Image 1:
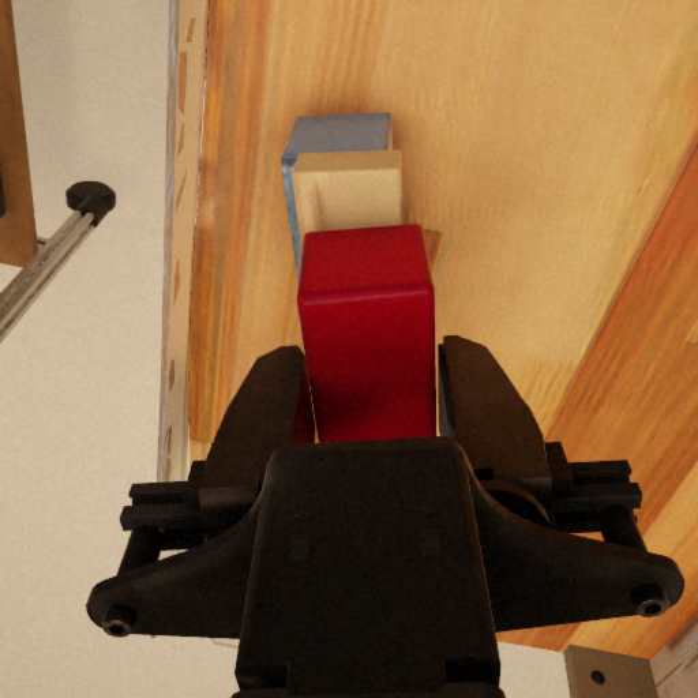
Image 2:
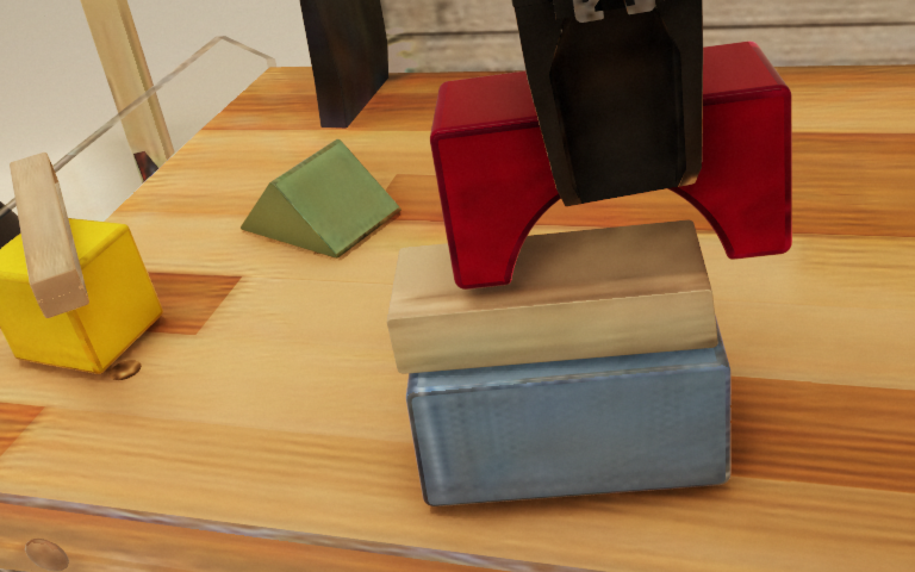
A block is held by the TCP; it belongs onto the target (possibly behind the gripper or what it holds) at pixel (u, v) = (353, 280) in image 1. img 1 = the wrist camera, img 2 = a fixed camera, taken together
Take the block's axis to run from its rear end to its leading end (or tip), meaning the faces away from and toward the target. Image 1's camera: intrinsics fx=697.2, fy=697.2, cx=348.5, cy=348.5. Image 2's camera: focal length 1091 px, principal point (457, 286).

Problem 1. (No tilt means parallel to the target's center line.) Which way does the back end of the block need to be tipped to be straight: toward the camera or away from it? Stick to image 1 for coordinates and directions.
The back end needs to be tipped away from the camera.

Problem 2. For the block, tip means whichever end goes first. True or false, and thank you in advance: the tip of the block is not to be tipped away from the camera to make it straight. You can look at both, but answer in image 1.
True

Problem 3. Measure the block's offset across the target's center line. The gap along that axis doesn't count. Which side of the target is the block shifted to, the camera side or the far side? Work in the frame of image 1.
The far side, 12.7 mm.

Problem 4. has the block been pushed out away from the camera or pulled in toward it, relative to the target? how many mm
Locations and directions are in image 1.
pushed out away from the camera, 12.7 mm

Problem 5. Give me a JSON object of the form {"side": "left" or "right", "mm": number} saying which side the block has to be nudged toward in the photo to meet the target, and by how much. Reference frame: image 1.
{"side": "left", "mm": 6.4}

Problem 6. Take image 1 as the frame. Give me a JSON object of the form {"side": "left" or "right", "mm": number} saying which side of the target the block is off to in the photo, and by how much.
{"side": "right", "mm": 6.4}

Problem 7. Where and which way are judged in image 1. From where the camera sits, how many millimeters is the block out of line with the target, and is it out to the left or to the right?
6.4 mm, to the right

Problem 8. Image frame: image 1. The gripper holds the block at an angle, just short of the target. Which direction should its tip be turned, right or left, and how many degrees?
Right, 5.4 degrees

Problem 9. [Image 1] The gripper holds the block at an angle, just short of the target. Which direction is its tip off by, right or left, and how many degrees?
Left, 5.4 degrees
